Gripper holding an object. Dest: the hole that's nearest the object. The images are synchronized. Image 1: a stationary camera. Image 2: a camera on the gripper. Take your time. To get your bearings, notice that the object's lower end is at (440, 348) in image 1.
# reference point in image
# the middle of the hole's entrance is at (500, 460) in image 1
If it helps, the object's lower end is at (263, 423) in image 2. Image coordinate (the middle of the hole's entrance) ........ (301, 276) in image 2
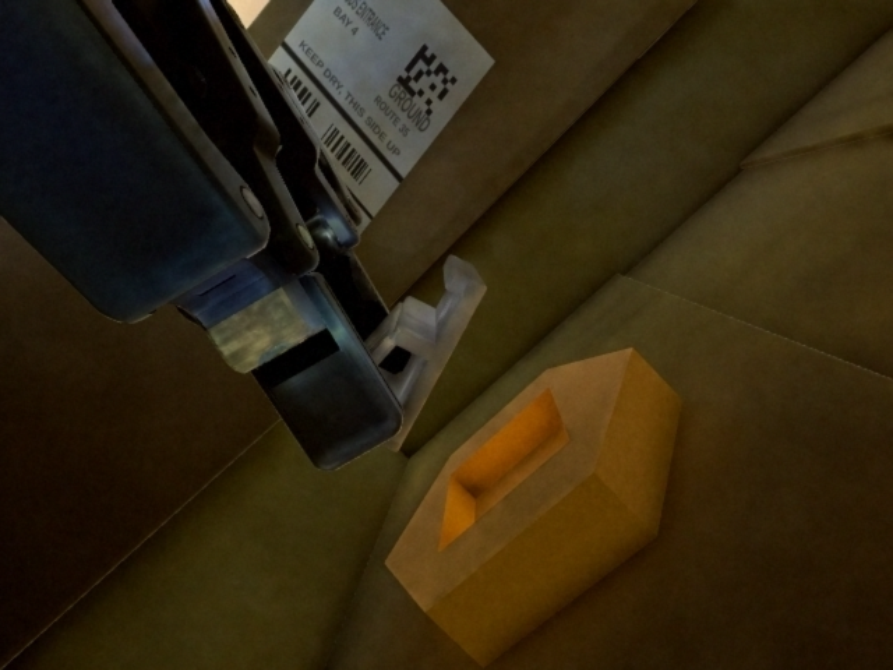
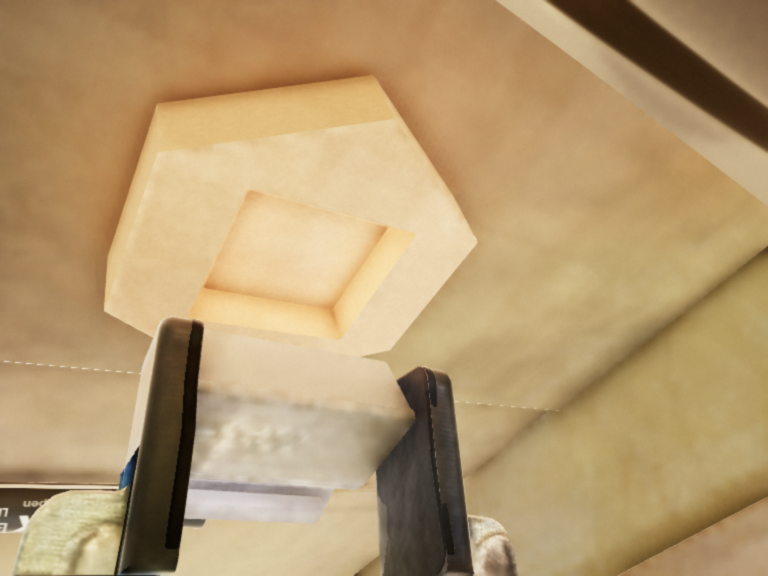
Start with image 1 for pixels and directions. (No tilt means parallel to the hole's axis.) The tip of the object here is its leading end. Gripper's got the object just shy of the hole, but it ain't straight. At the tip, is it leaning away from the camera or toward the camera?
Away

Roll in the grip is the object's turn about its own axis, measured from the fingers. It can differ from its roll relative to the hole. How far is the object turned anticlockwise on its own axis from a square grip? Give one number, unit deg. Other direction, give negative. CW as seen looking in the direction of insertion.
+1

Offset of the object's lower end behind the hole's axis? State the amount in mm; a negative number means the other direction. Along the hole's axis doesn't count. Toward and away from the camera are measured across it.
-13

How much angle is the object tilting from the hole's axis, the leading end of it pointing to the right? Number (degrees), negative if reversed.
+18

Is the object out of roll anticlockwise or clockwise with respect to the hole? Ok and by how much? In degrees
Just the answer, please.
1° anticlockwise

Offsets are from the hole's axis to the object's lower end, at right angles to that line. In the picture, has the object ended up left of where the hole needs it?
No
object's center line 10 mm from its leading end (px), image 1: (405, 330)
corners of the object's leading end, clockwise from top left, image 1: (474, 265), (488, 287), (396, 455), (407, 390)
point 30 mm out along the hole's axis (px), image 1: (424, 384)
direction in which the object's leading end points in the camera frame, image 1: [0.88, 0.45, 0.12]
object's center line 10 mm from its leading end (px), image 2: (269, 456)
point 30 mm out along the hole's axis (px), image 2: (323, 374)
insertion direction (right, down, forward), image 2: [-0.25, -0.73, 0.64]
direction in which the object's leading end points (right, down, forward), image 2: [-0.30, -0.47, 0.83]
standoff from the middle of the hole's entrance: 35 mm
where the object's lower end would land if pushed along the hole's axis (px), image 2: (246, 302)
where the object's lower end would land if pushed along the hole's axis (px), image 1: (536, 445)

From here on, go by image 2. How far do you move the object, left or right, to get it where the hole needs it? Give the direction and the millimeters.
15 mm right

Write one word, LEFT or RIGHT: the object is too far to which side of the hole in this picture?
LEFT
